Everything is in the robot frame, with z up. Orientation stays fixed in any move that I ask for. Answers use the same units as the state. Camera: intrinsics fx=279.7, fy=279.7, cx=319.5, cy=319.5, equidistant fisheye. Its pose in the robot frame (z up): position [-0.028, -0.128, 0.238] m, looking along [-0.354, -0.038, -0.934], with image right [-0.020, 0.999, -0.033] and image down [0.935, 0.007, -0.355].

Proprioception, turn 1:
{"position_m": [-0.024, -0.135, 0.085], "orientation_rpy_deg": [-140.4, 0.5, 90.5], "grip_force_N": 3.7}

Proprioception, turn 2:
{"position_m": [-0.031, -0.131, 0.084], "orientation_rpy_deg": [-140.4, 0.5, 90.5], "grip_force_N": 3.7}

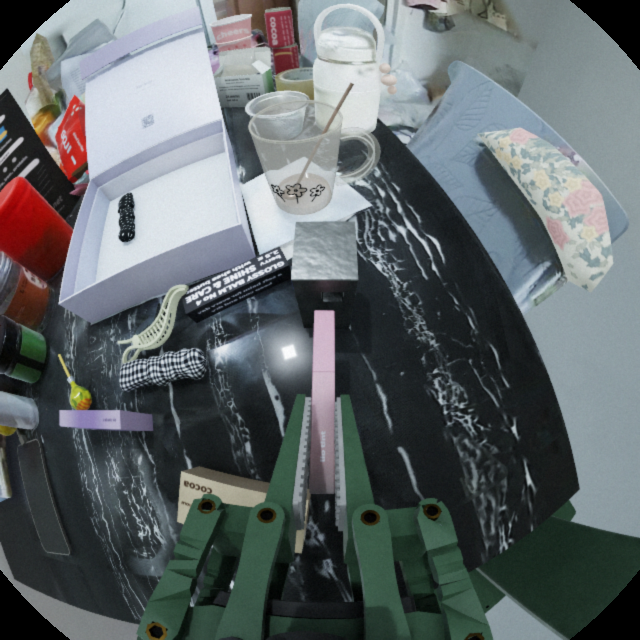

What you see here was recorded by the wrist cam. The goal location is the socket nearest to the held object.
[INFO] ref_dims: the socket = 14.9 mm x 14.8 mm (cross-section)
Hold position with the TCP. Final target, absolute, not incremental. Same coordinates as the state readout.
[-0.031, -0.131, 0.084]

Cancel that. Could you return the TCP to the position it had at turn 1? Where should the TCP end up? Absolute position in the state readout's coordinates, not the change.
[-0.024, -0.135, 0.085]
